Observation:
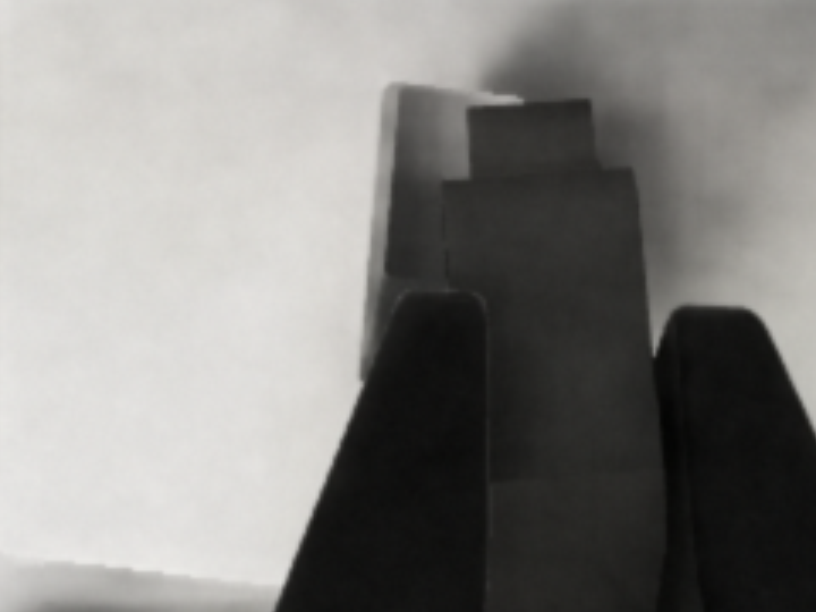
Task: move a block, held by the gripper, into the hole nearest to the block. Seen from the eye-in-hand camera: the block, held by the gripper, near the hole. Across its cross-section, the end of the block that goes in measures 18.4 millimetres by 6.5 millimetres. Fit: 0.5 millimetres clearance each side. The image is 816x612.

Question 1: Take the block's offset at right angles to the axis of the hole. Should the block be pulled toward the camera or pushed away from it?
pushed
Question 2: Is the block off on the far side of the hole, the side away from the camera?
No
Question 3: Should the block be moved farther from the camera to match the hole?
Yes
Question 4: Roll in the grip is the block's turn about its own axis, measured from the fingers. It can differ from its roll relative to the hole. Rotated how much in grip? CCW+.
+9°
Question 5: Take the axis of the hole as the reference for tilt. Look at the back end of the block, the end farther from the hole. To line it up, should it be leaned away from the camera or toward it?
Away
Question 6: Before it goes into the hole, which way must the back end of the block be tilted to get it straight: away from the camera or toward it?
The back end must be tilted 2° away from the camera.
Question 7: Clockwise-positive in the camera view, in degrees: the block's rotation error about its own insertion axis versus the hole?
-8°
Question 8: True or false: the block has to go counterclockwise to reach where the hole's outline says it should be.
False.
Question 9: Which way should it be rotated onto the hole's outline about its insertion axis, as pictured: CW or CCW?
CW
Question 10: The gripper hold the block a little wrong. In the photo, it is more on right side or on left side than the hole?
Right side
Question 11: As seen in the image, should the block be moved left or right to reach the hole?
Left
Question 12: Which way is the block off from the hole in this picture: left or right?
right
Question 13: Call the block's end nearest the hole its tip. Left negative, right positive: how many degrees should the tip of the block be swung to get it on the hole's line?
7°
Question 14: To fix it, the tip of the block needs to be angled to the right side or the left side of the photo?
It needs to be angled to the right side.
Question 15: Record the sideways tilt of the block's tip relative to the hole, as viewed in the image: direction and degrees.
Left, 7°
